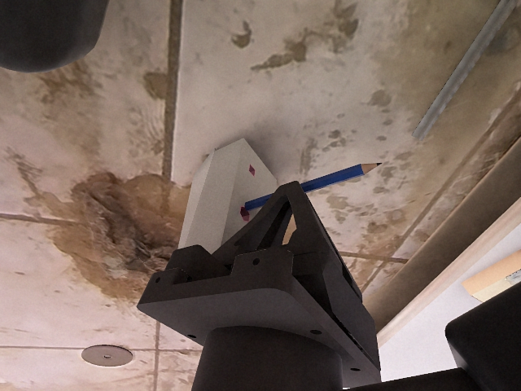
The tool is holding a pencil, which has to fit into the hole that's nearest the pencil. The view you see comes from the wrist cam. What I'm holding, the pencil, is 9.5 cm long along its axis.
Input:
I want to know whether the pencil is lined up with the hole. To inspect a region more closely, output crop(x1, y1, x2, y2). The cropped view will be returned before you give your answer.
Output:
crop(200, 140, 300, 240)
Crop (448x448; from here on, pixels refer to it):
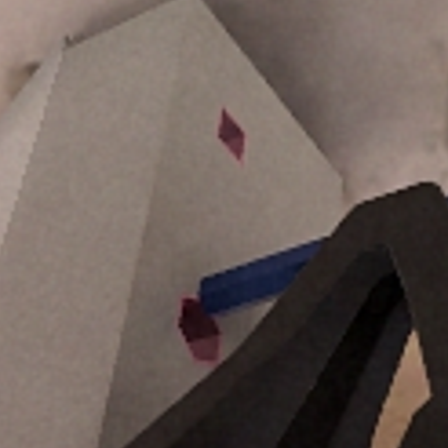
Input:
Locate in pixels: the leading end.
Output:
(210, 298)
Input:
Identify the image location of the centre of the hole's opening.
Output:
(200, 329)
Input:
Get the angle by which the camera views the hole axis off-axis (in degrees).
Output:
59
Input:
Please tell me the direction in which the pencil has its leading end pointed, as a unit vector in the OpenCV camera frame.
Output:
[-0.84, 0.28, 0.46]
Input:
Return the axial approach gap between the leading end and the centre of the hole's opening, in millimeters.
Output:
2
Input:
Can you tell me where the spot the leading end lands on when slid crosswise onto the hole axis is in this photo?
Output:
(209, 327)
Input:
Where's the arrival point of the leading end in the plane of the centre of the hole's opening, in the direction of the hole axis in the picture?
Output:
(200, 301)
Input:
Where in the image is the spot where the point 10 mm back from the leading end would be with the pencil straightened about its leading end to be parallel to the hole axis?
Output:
(260, 281)
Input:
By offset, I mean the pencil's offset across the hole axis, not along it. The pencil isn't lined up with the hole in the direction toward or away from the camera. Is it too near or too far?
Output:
Too far
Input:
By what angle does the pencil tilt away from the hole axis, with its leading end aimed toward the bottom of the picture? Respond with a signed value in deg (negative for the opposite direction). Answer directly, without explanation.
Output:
0
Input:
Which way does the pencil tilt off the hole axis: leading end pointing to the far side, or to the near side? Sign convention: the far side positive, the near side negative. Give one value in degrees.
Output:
1
